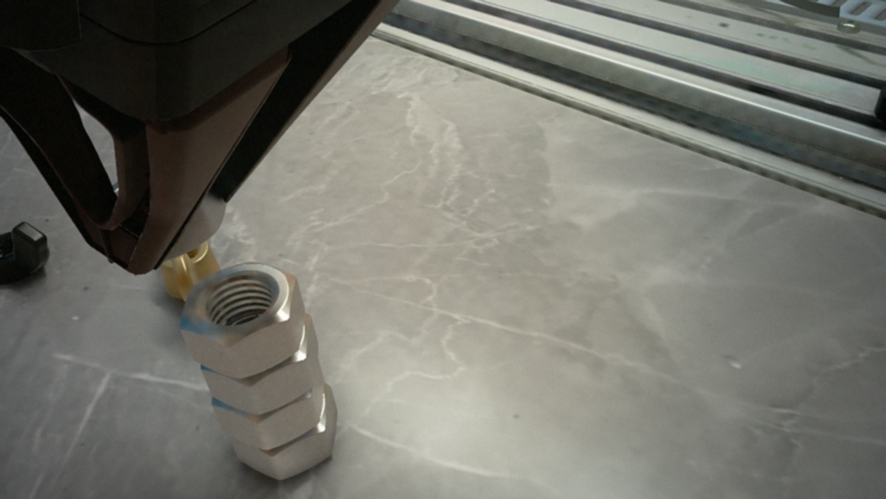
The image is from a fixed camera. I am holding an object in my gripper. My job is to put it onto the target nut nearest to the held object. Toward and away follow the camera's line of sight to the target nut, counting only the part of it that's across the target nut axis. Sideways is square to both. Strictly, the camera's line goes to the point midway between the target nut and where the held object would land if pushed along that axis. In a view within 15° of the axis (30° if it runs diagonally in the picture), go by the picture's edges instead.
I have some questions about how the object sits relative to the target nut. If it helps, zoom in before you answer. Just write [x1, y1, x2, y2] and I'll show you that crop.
[0, 120, 370, 490]
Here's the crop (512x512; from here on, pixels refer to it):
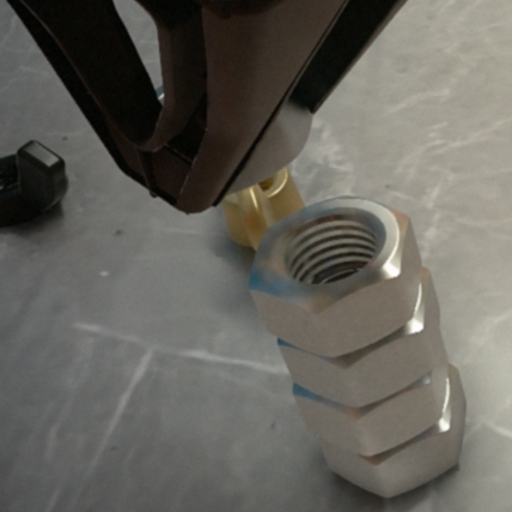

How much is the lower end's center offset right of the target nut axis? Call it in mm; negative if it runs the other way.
-8.5

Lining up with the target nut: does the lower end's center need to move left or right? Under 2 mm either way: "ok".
Right
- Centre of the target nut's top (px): [330, 244]

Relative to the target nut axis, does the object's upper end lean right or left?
Left
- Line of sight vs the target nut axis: 50°
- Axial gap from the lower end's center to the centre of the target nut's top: 10.5 mm
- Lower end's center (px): [238, 156]

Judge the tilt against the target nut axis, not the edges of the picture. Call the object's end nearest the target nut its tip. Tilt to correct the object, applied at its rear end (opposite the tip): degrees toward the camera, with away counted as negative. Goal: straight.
8°
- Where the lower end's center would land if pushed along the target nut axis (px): [257, 207]

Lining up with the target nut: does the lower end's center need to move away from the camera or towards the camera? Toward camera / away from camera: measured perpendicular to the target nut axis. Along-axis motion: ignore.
Towards

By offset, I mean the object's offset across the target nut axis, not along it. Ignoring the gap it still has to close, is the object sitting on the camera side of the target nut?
No
